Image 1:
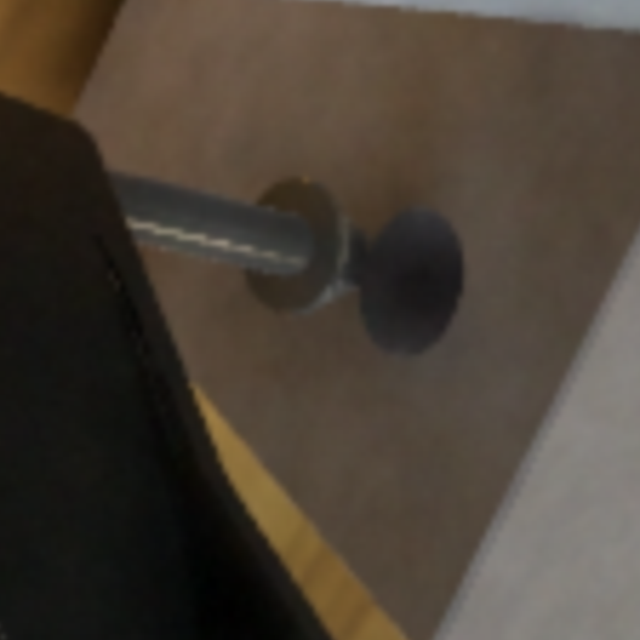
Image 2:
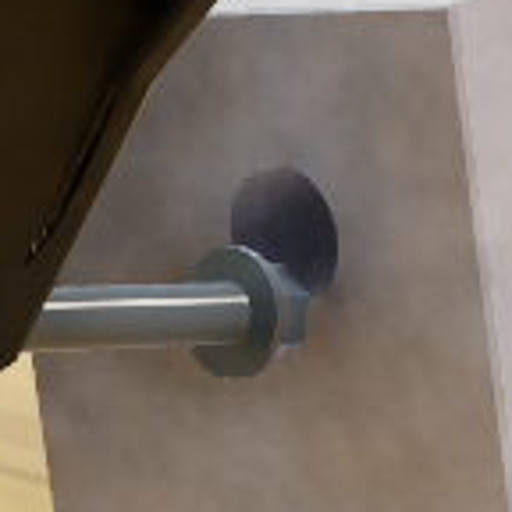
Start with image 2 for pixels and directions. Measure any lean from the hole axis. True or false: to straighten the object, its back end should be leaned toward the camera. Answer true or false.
false
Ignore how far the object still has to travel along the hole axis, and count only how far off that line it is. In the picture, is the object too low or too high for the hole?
It's too low in the picture.
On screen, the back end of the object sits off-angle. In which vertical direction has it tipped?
Up
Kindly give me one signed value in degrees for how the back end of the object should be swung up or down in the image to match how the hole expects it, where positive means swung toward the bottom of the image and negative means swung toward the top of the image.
+10.6°
